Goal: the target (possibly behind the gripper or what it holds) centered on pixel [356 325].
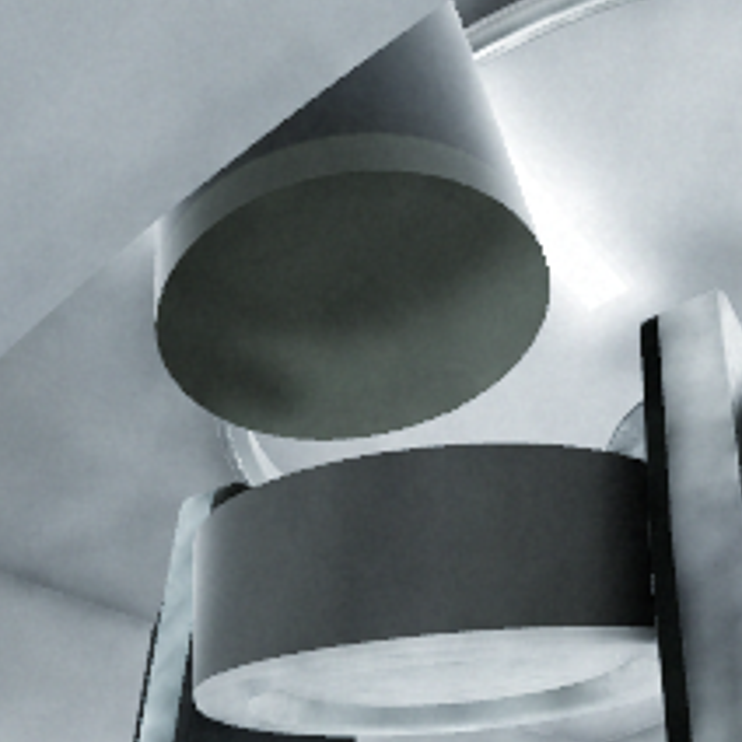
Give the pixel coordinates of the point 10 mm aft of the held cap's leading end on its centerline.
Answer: (455, 664)

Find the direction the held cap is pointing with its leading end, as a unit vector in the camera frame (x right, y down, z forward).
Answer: [-0.08, -0.90, 0.43]

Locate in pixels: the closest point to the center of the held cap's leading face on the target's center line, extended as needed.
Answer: (402, 573)

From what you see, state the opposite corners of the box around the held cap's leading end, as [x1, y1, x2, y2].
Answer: [194, 443, 692, 608]

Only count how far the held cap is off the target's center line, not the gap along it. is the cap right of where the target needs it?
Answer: yes

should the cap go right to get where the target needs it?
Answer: no

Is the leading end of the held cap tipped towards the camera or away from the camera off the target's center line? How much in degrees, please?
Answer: 9° towards

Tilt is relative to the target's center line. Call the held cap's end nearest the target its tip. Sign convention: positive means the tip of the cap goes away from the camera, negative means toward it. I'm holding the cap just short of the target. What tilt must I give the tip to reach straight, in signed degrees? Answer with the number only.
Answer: 9

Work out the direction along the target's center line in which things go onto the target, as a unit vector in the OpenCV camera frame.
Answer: [-0.19, -0.80, 0.57]

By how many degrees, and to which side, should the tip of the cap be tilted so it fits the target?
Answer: 7° to the left

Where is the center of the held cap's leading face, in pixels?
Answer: (445, 544)

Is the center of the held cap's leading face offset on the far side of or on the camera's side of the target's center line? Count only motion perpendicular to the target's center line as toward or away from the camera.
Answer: Camera's side

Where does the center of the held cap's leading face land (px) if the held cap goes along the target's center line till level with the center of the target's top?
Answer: (391, 293)
